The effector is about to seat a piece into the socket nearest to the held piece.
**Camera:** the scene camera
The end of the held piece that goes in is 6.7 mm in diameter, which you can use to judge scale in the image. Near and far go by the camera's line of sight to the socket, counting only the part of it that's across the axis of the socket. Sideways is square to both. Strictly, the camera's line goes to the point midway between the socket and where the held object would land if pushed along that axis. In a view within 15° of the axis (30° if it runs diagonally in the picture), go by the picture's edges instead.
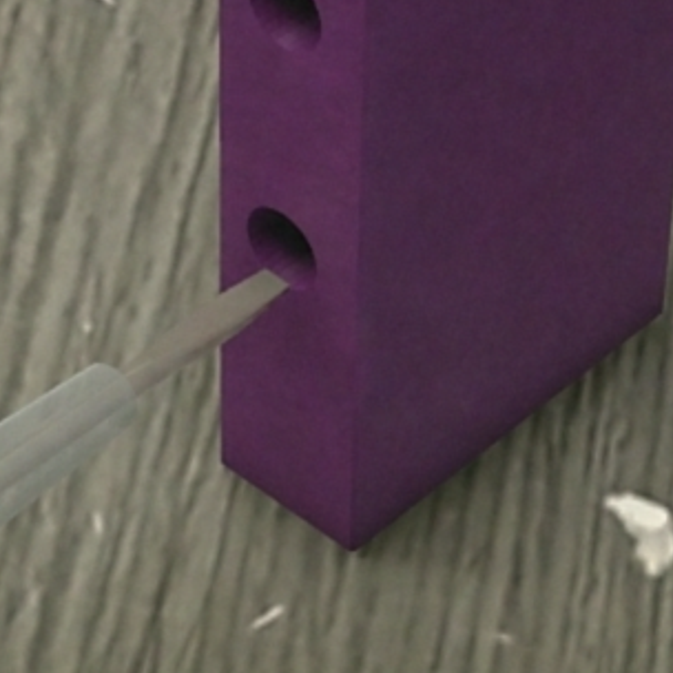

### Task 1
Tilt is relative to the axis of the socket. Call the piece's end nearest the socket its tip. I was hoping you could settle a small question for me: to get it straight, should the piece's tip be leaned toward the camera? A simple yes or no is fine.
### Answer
Yes

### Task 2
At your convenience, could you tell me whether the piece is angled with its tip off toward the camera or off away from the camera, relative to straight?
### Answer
Away

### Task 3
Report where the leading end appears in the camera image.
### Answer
[277, 279]

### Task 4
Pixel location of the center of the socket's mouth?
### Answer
[281, 248]

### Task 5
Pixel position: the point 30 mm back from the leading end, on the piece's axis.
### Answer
[60, 430]

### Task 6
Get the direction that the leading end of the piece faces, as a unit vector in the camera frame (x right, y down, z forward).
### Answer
[0.61, -0.43, 0.67]

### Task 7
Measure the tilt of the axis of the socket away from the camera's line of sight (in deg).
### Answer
57°

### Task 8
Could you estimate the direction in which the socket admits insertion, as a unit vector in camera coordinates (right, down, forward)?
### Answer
[0.69, -0.50, 0.53]

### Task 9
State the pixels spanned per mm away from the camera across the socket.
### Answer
6.1

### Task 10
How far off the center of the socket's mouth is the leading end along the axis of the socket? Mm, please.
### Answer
2.1 mm

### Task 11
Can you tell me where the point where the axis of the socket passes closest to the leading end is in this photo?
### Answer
[265, 260]

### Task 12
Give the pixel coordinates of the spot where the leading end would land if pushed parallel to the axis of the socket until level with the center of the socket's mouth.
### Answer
[293, 267]
